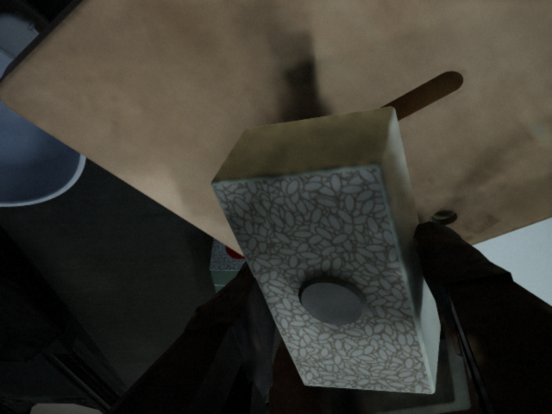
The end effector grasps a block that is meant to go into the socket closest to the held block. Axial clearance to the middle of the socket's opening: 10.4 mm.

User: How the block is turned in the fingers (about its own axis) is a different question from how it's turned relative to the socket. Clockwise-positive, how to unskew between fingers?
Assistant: -11.5°

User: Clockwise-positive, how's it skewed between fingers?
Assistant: +11.5°

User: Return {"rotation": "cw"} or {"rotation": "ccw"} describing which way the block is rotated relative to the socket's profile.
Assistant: {"rotation": "cw"}

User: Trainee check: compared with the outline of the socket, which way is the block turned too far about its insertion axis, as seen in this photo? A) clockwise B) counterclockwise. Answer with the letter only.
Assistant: A

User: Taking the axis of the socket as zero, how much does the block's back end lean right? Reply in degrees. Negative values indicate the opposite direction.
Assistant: 12.4

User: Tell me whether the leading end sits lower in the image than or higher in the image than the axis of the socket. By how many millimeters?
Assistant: 0 mm

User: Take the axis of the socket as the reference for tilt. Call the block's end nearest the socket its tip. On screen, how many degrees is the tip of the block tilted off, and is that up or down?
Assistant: 15.0°, down

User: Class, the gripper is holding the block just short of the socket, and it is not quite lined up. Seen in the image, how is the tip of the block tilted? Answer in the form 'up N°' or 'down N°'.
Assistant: down 15.0°

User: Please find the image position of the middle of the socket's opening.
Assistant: (386, 370)

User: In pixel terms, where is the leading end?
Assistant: (372, 356)

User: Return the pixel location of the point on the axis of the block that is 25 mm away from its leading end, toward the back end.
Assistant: (352, 293)

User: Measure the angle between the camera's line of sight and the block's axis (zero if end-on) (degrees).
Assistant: 39.6

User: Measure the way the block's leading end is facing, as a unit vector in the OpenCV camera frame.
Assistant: [0.31, 0.78, 0.55]

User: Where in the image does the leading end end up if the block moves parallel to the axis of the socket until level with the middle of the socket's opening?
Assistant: (387, 369)

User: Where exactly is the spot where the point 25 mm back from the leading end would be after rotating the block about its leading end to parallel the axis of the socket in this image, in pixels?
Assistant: (332, 319)

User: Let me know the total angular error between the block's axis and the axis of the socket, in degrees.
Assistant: 19.7
